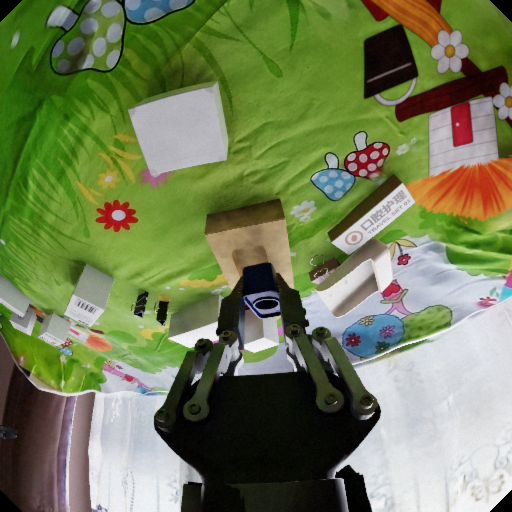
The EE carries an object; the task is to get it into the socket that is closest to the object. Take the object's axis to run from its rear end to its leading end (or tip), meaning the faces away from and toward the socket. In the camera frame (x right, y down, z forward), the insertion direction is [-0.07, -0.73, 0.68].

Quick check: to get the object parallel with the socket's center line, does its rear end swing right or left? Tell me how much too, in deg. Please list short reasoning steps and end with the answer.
Leading end at (264, 278)
20 mm back along its center line: (266, 300)
If it were straight, that would be at (266, 299)
The difference has a component of 0.3 px left
At about 1.33 px/mm, that's 0.3 / 1.33 = 0.2 mm
Its rear end leans asin(0.2 / 20) = 1° that way, so its leading end points right
So: 1° right
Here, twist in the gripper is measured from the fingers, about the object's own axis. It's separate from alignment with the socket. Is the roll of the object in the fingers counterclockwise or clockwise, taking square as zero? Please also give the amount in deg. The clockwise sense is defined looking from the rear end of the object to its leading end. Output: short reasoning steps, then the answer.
Across its leading end, its midline runs from (250, 281) to (278, 275)
Square in the fingers, that would run from (249, 279) to (278, 276)
So it's rolled about 11° counterclockwise
So: 11° counterclockwise
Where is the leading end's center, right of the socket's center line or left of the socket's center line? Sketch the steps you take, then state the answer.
Leading end at (264, 278), socket at (253, 268)
Gap along the axis ≈ 11.8 mm
Pushed straight in, it lands at (262, 267)
Its miss has a component of 9.6 px right
Scale that way ≈ 1.21 px/mm
Offset = 9.6 / 1.21 = 7.9 mm
So: Right
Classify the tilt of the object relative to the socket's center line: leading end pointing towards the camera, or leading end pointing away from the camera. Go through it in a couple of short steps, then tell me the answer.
If it were straight, the object would be seen about 53° from end-on
It's seen about 59° from end-on
Its rear end leans 59 - 53 = 6° away from the camera, so its leading end points towards the camera
So: Towards
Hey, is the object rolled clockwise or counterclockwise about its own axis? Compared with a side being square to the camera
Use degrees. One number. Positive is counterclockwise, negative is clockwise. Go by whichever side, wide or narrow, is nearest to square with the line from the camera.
13
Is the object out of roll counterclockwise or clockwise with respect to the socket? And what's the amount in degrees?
6° counterclockwise
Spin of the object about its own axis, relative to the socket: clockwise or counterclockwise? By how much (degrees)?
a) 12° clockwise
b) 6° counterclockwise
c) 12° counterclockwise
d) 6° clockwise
b
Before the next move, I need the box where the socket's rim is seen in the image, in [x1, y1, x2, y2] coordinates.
[229, 244, 273, 287]
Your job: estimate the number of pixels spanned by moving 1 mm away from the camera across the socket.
0.8
